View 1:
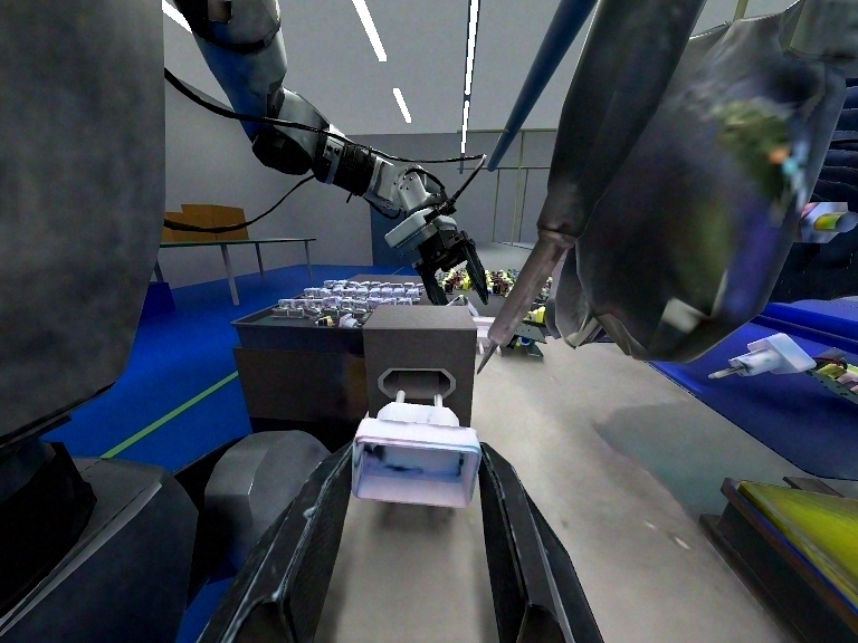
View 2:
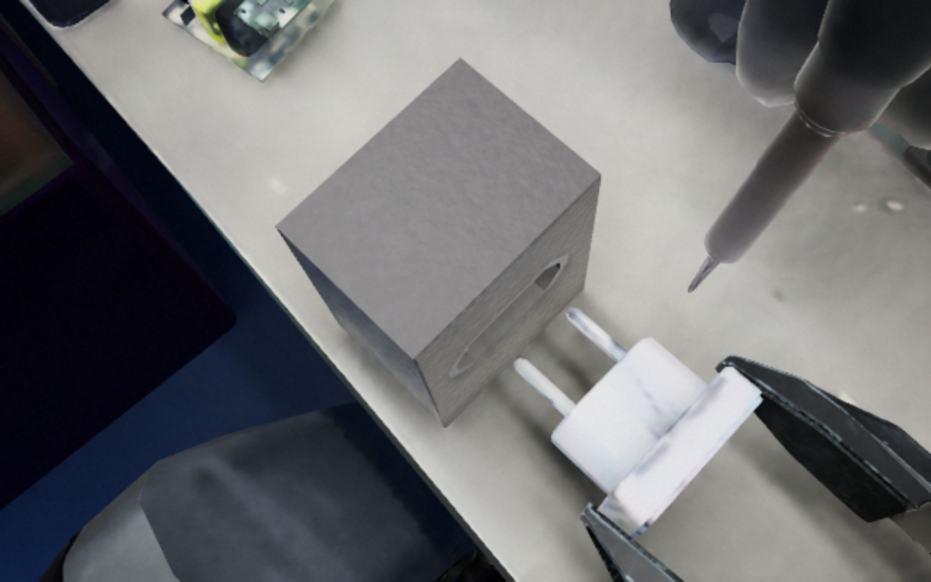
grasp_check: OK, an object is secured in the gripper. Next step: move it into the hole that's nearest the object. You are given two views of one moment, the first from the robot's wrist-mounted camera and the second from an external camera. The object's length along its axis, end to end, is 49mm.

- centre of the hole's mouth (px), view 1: (416, 383)
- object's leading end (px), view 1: (419, 393)
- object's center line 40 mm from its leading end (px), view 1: (415, 456)
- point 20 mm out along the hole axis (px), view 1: (414, 406)
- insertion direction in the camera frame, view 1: [0.01, -0.32, 0.95]
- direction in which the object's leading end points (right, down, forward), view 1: [0.00, -0.32, 0.95]
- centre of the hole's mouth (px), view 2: (509, 315)
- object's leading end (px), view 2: (542, 335)
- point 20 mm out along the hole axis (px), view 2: (568, 370)
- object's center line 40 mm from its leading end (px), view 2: (667, 447)
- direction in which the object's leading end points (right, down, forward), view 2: [-0.71, -0.65, 0.27]
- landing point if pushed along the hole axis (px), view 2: (515, 310)
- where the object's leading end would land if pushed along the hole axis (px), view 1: (420, 383)
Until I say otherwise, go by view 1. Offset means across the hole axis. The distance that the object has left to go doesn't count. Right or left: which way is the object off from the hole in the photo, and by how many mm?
Right, 2.0 mm
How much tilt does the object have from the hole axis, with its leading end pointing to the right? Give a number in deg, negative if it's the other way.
0
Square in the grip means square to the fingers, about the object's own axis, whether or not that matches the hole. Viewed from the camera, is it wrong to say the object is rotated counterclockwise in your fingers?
Yes
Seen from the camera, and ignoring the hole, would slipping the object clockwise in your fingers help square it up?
No
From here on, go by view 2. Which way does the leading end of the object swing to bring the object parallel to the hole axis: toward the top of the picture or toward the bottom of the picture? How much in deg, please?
0°
